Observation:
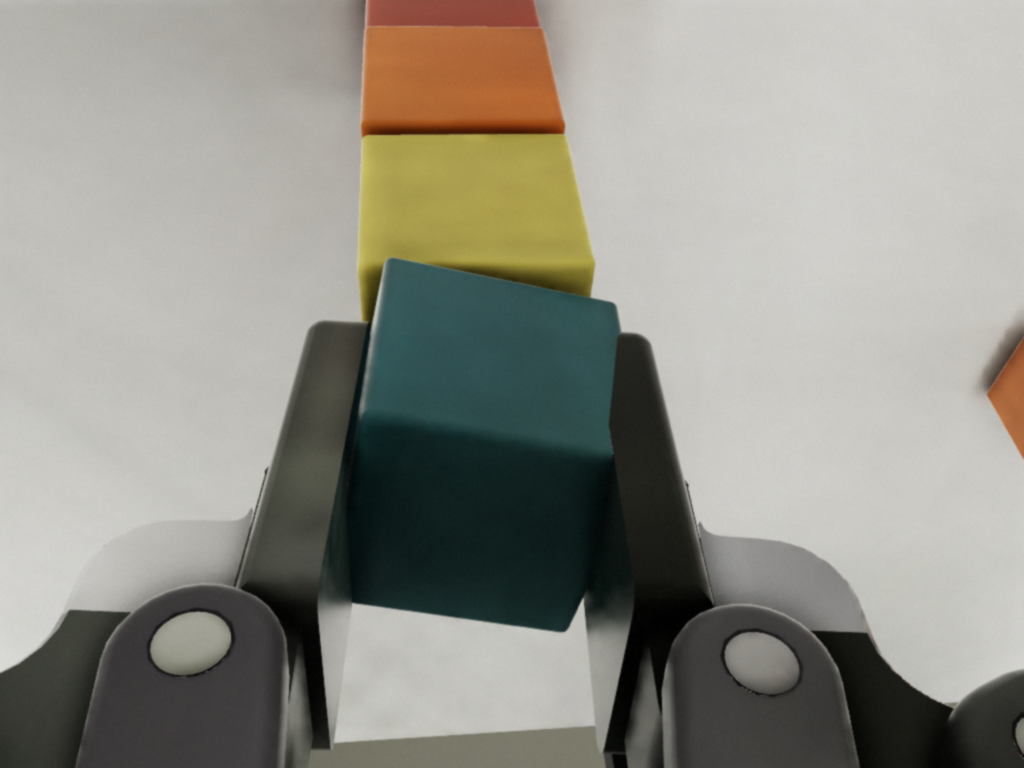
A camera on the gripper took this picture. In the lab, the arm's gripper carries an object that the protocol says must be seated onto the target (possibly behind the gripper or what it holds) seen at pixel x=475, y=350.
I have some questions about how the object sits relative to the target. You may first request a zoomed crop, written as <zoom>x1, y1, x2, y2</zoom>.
<zoom>220, 230, 730, 740</zoom>
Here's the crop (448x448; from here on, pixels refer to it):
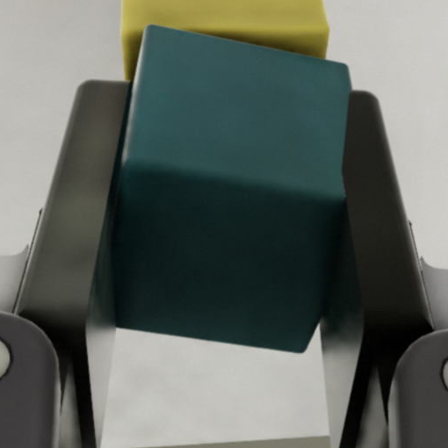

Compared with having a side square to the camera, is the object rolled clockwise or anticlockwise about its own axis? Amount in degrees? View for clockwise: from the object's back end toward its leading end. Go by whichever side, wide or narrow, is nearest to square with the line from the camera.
13° clockwise

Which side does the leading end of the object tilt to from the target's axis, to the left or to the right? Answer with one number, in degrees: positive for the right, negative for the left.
4

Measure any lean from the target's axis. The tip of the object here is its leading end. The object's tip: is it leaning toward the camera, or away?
away

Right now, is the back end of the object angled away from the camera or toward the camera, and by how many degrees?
Toward the camera, 8 degrees

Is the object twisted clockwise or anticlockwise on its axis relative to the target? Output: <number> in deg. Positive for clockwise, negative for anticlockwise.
12

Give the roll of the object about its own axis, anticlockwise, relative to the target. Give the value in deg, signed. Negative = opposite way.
-12
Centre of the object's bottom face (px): (226, 121)
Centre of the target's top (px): (224, 105)
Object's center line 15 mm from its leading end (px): (225, 202)
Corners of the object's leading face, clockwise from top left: (146, 19), (350, 61), (293, 206), (114, 176)
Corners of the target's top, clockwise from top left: (118, 31), (332, 27), (312, 167), (131, 173)
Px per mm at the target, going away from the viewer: 5.4
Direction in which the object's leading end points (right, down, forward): [-0.02, -0.63, 0.77]
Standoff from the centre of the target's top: 3 mm
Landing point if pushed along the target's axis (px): (225, 106)
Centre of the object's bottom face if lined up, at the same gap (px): (225, 120)
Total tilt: 9°
